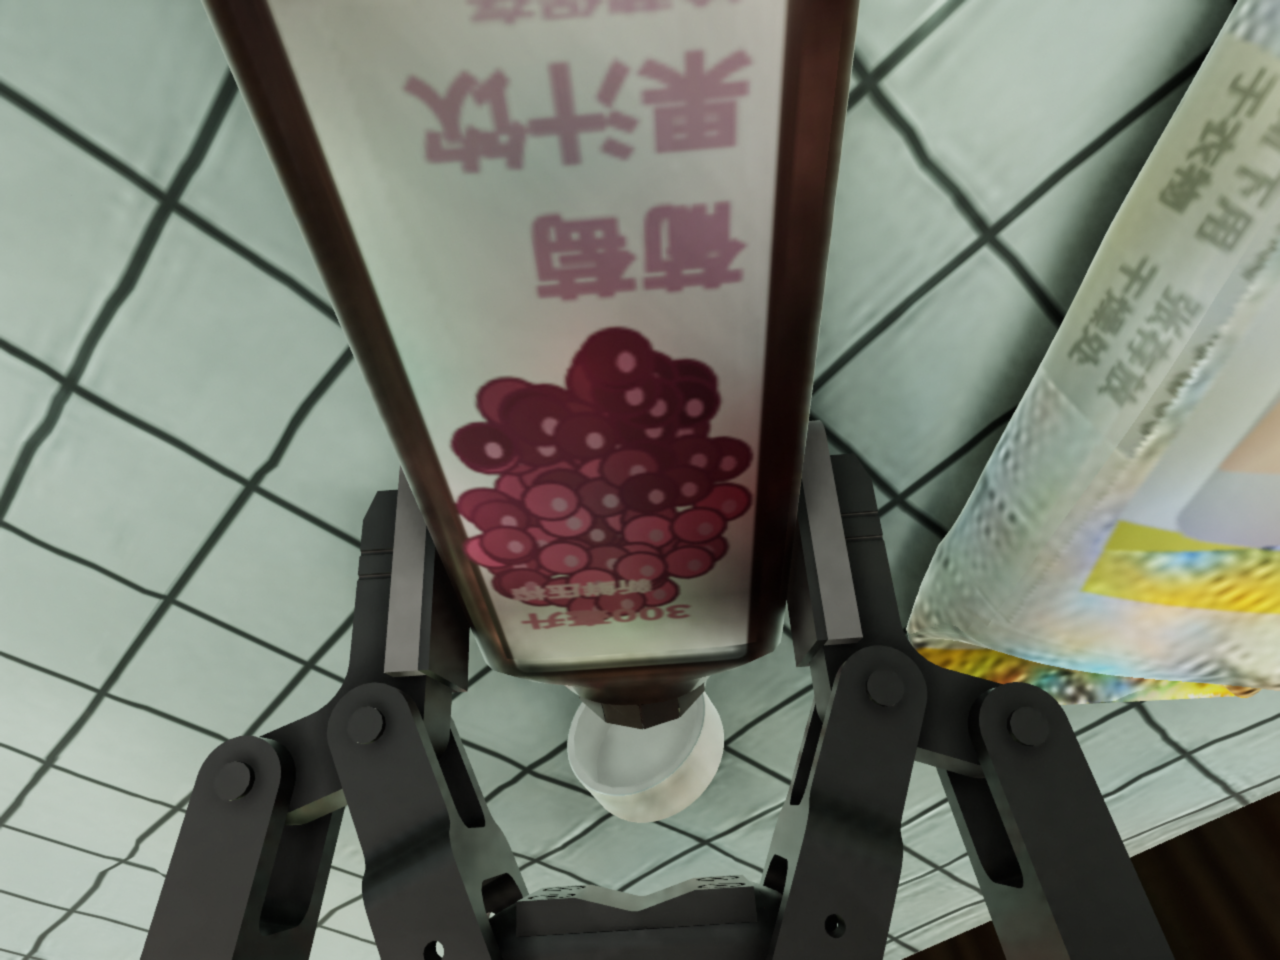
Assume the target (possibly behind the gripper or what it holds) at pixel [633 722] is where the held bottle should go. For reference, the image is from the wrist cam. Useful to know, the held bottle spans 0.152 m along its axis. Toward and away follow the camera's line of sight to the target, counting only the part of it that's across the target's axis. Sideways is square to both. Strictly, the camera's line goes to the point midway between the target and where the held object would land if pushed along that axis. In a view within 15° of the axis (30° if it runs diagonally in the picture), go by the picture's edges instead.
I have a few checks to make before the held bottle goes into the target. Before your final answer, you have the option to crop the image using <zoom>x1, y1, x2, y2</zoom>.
<zoom>120, 230, 810, 920</zoom>
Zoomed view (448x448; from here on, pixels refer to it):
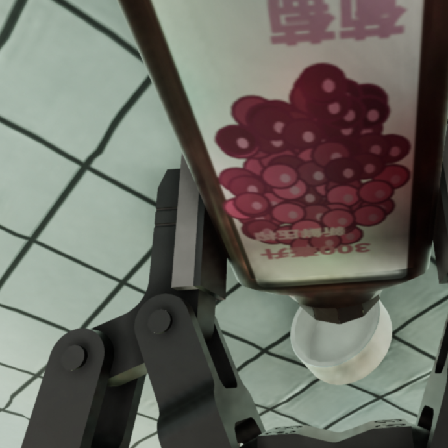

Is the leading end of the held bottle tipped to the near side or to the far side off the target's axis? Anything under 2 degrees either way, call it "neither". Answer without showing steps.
far side

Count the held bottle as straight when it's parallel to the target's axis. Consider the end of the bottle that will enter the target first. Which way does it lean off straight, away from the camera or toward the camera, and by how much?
Away from the camera, 18°
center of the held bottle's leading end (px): (338, 281)
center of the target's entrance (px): (333, 319)
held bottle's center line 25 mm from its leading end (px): (332, 241)
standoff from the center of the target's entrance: 19.6 mm
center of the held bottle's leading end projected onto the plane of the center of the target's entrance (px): (359, 311)
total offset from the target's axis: 10.7 mm
